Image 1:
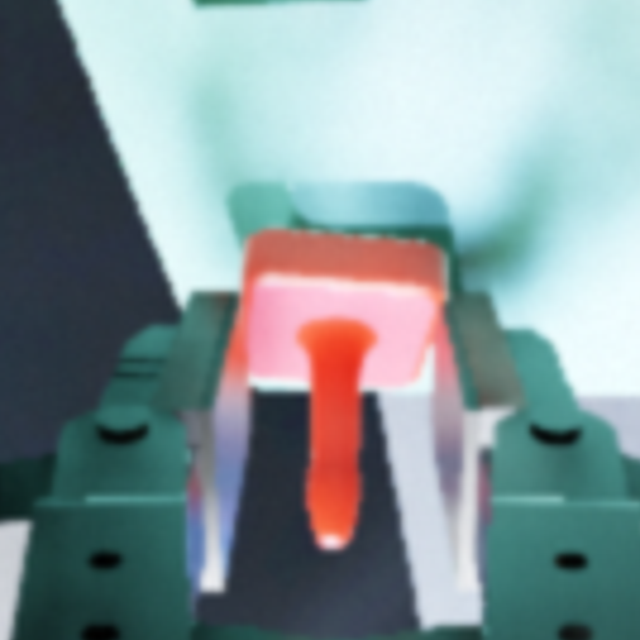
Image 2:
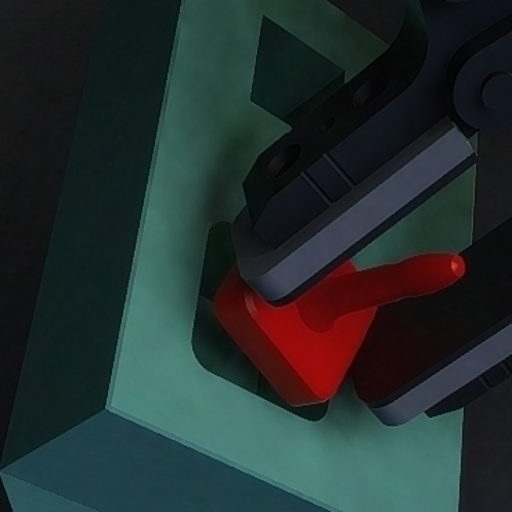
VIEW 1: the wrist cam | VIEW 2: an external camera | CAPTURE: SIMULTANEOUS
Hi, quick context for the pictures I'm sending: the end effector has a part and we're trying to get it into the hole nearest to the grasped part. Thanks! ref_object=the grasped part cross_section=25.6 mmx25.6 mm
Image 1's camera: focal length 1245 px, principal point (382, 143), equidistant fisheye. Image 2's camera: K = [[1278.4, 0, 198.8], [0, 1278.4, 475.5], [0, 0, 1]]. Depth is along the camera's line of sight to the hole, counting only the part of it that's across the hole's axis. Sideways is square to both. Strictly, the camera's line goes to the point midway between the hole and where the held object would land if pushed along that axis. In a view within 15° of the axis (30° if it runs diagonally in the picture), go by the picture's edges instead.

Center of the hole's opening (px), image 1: (349, 263)
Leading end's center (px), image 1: (337, 287)
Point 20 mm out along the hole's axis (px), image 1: (319, 381)
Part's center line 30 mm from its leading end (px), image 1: (333, 495)
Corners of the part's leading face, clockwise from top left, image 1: (246, 220), (452, 238), (416, 345), (234, 330)
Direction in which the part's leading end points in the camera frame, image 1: [0.00, -0.75, 0.66]
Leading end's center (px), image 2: (281, 309)
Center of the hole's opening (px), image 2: (269, 321)
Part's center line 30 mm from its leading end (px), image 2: (425, 274)
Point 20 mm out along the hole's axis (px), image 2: (348, 275)
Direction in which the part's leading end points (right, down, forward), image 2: [-0.67, 0.08, 0.74]
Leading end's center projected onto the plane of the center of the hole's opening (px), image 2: (265, 319)
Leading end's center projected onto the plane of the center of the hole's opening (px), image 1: (343, 263)
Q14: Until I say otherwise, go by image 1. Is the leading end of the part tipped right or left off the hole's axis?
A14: Left
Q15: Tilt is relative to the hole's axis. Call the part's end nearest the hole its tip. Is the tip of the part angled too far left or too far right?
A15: Too far left
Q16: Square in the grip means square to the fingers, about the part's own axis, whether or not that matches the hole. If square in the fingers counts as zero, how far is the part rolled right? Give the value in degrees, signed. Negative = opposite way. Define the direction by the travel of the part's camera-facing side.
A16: 7
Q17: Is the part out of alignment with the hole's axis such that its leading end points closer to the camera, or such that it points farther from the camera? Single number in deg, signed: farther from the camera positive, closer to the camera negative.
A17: -5
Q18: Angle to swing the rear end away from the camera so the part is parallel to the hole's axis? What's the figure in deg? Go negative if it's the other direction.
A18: -5
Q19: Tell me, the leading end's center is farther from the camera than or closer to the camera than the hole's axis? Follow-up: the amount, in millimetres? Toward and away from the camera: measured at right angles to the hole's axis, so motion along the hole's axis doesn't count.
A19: Farther, 0.3 mm
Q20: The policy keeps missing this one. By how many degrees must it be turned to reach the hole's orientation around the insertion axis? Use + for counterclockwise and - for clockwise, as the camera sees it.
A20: 19°
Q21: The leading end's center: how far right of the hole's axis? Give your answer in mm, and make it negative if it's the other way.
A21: -0.7
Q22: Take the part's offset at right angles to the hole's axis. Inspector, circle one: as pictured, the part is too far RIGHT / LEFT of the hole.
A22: Left
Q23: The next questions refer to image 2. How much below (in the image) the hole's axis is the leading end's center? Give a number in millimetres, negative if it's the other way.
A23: -0.5
